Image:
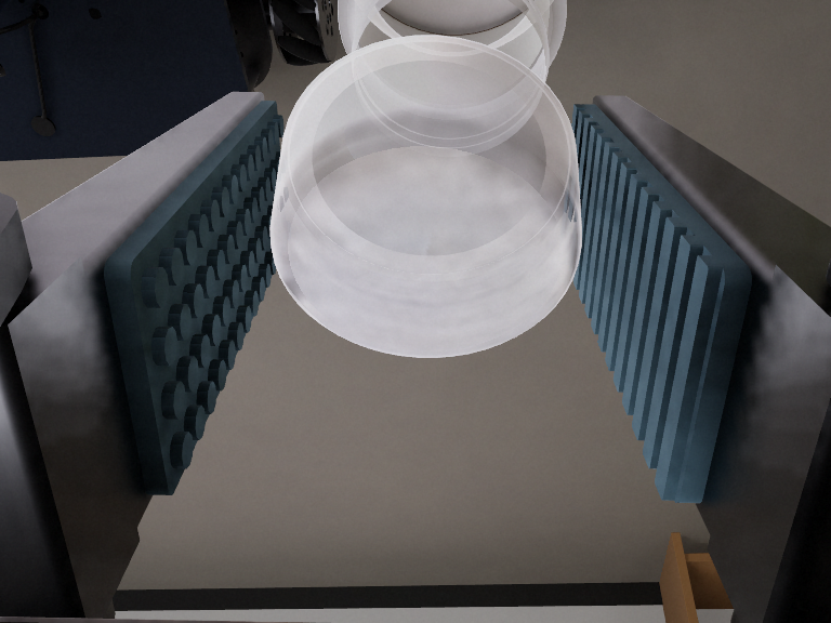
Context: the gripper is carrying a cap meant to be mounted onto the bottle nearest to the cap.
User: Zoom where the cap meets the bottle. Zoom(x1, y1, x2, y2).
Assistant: zoom(180, 10, 630, 460)
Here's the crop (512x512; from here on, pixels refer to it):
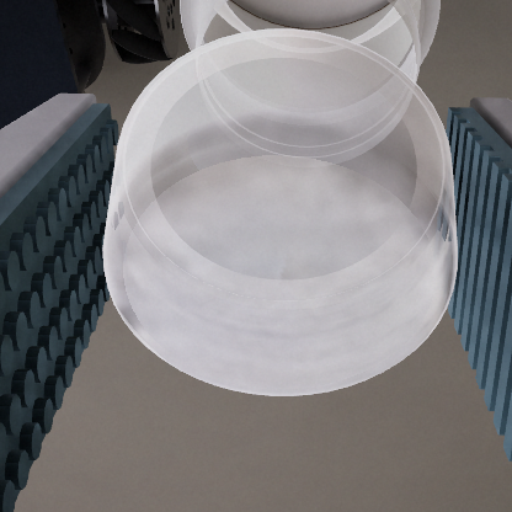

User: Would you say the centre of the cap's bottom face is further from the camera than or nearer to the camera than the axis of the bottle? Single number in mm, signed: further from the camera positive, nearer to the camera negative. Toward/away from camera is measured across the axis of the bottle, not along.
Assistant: 1

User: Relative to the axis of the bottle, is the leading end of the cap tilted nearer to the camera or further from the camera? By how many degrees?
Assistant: further, 1°

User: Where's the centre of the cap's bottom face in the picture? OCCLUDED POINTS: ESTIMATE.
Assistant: (283, 181)

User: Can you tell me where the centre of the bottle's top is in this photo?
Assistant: (307, 66)

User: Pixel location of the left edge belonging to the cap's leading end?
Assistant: (118, 176)

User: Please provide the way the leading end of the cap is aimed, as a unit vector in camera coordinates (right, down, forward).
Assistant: [0.04, -0.72, 0.69]

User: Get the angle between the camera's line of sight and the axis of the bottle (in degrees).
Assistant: 30°

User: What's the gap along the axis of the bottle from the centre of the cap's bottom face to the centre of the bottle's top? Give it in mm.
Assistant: 27 mm

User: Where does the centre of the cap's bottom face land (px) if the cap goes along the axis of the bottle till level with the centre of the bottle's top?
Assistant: (288, 69)

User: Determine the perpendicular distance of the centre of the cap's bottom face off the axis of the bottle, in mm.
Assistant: 3 mm
